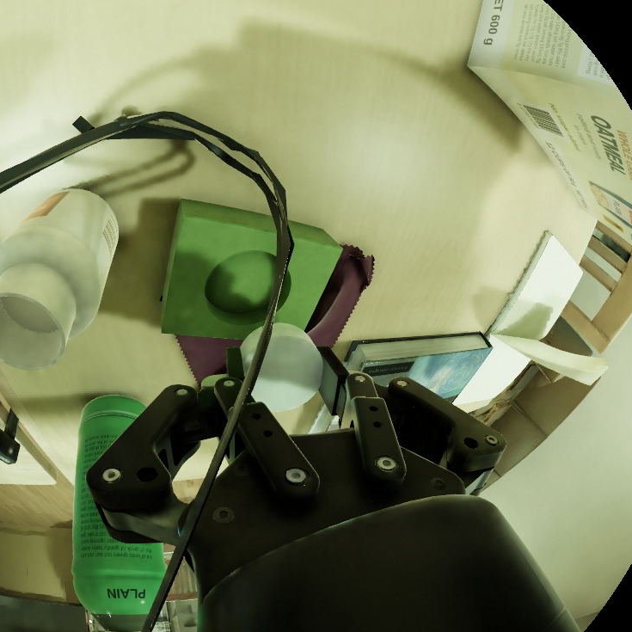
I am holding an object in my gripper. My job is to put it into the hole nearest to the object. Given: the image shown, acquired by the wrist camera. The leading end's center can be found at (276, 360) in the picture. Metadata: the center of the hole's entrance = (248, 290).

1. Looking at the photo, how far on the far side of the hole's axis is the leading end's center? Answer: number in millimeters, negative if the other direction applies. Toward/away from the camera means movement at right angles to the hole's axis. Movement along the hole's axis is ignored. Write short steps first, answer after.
Leading end at (276, 360), hole at (248, 290)
Gap along the axis ≈ 24.2 mm
Pushed straight in, it lands at (265, 332)
Its miss has a component of 44.9 px to the far side
Scale that way ≈ 1.34 px/mm
Offset = 44.9 / 1.34 = 33.5 mm
So: 33.5

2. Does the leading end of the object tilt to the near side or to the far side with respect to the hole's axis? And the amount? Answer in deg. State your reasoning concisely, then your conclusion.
If it were straight, the object would be seen about 50° from end-on
It's seen about 28° from end-on
Its back end leans 50 - 28 = 22° to the near side, so its leading end points to the far side
So: far side, 22 degrees

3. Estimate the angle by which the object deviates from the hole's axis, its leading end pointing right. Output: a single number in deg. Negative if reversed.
1
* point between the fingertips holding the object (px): (277, 361)
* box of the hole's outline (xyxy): [204, 250, 291, 325]
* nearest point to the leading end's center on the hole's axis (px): (260, 317)
